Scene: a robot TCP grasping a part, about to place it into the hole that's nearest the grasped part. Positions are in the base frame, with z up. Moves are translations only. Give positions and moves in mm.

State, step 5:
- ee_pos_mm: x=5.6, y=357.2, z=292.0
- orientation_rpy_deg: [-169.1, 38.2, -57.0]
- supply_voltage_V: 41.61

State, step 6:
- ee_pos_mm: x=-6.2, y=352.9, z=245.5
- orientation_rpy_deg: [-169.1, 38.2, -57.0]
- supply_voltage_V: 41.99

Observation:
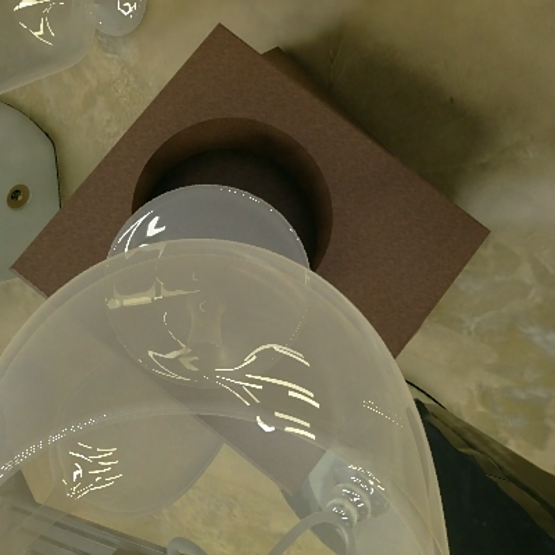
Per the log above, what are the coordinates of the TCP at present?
x=-6.2, y=352.9, z=245.5

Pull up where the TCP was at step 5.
x=5.6, y=357.2, z=292.0

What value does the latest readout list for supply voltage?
41.99 V
